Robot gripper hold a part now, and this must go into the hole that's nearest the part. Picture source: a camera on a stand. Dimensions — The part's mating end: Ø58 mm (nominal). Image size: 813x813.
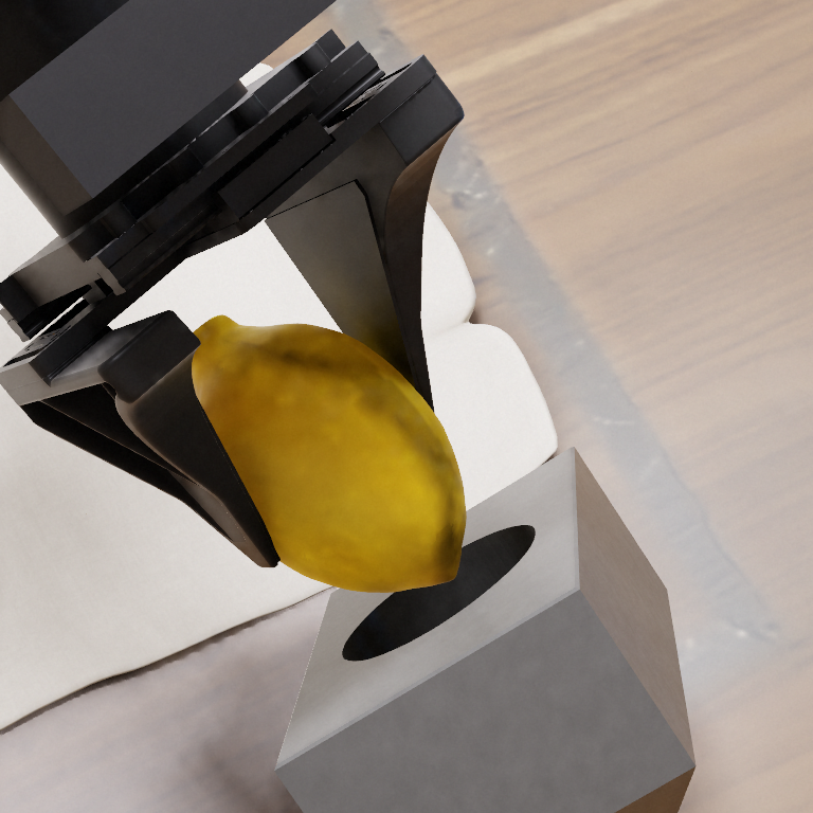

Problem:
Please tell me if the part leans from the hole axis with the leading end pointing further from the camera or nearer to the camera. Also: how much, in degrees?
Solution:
21 deg nearer
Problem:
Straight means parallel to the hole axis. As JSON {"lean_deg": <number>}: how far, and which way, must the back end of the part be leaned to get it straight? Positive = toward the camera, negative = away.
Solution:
{"lean_deg": 21}
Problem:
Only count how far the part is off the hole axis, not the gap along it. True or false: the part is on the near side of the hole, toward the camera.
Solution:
True
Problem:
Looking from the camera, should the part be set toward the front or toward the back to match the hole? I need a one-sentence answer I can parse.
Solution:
It should be set toward the back.
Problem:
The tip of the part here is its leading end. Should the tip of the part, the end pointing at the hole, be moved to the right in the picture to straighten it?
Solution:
No
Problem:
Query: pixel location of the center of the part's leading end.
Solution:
(454, 578)
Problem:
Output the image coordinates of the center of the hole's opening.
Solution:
(438, 592)
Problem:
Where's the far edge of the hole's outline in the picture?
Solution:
(424, 570)
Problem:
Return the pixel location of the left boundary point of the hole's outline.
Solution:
(341, 656)
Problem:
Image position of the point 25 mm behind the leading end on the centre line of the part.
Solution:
(386, 512)
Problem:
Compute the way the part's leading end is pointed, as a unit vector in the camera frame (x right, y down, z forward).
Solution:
[0.71, 0.68, -0.19]
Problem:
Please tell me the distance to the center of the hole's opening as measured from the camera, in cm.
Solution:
58.4 cm
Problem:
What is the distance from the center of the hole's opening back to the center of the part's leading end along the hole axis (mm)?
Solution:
2.7
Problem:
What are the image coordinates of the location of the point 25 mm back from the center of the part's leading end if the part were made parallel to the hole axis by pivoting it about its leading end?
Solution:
(402, 500)
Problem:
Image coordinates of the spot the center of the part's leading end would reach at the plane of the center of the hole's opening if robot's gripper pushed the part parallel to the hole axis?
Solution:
(460, 586)
